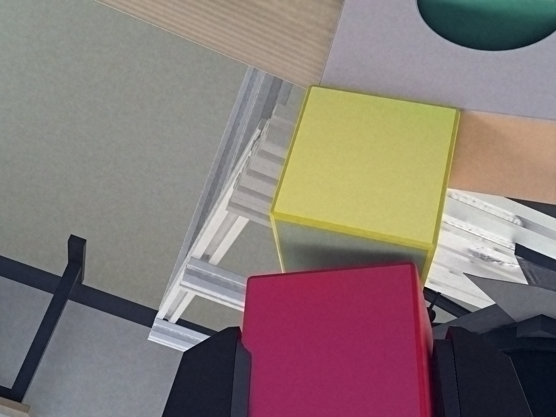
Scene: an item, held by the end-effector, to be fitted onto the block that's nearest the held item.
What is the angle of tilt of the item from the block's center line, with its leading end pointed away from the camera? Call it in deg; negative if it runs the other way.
+7
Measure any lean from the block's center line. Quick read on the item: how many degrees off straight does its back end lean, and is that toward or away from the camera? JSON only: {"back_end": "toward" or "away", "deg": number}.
{"back_end": "toward", "deg": 7}
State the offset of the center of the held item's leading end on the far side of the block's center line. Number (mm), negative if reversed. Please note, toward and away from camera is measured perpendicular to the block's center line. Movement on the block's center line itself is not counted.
+5
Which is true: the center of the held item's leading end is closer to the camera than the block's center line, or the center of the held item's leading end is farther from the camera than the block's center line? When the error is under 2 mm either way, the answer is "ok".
farther
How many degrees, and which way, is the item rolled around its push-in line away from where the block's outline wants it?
13° counterclockwise.
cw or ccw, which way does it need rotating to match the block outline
cw
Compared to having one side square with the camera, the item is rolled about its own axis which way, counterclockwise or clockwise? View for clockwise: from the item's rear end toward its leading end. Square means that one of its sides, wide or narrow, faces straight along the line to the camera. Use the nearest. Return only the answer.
counterclockwise
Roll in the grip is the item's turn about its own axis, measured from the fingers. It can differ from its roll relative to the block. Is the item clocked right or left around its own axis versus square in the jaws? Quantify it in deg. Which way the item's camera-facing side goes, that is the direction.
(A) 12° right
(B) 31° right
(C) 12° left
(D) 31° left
C
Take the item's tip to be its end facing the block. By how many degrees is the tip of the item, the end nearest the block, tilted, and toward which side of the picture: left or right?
12° to the left
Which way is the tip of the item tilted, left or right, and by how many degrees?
Left, 12 degrees
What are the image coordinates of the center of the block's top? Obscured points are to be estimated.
(348, 265)
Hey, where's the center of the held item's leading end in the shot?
(344, 301)
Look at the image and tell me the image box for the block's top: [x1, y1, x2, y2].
[266, 214, 437, 308]
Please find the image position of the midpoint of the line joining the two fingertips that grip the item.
(344, 352)
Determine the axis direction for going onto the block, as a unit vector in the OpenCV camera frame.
[0.26, -0.86, 0.43]
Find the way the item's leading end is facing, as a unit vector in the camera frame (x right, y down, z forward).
[0.06, -0.83, 0.55]
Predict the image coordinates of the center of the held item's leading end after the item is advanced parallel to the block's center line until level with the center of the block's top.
(350, 275)
